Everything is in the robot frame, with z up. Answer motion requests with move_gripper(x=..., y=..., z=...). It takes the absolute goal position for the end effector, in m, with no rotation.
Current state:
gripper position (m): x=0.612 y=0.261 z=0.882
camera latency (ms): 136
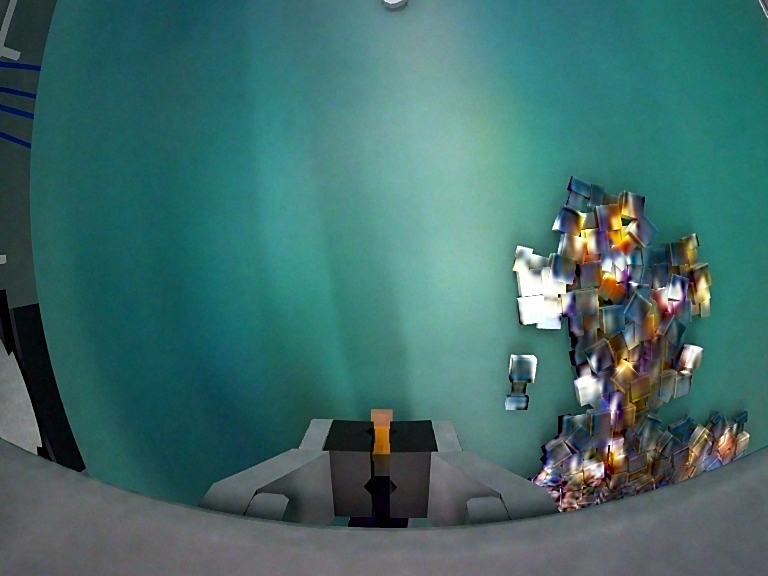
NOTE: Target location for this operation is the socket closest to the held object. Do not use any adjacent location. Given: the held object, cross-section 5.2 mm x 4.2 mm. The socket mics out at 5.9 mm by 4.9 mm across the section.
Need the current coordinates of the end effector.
x=0.612 y=0.261 z=0.882
